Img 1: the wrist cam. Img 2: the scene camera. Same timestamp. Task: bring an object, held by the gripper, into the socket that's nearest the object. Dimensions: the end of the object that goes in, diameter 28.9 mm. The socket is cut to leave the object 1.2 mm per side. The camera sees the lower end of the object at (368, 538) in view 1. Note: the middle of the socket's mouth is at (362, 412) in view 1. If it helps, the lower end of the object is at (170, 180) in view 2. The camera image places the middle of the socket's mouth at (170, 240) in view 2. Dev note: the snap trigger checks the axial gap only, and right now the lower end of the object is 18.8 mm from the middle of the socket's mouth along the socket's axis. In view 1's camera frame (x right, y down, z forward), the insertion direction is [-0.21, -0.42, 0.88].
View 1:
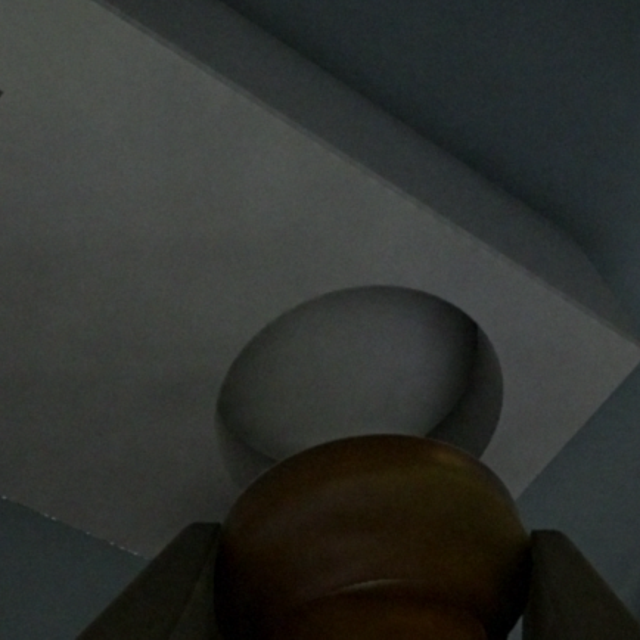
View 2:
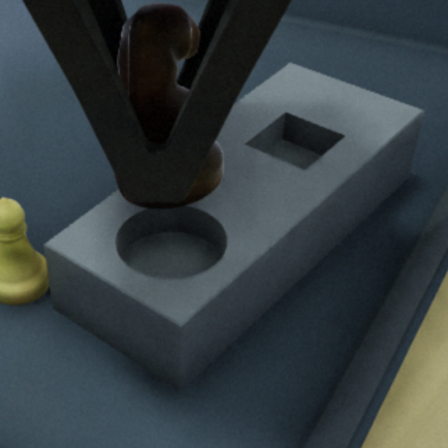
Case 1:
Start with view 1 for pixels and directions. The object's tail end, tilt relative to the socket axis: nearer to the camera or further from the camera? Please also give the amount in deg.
Further, 6 deg
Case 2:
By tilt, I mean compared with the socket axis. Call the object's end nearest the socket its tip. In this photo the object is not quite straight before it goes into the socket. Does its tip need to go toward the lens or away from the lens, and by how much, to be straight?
Away from the lens, 6°
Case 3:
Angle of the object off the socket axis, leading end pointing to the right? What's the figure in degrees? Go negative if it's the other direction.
6
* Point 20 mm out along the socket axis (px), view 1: (401, 542)
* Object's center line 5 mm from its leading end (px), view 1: (374, 583)
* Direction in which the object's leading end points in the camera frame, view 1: [-0.12, -0.55, 0.83]
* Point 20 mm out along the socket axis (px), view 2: (170, 183)
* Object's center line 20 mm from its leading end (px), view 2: (160, 113)
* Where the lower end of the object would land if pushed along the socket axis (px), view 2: (170, 233)
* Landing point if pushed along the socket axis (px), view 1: (335, 416)
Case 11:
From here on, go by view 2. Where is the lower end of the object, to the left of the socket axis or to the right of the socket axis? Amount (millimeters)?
0.0 mm
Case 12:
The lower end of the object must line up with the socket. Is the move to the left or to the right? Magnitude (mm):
0.0 mm
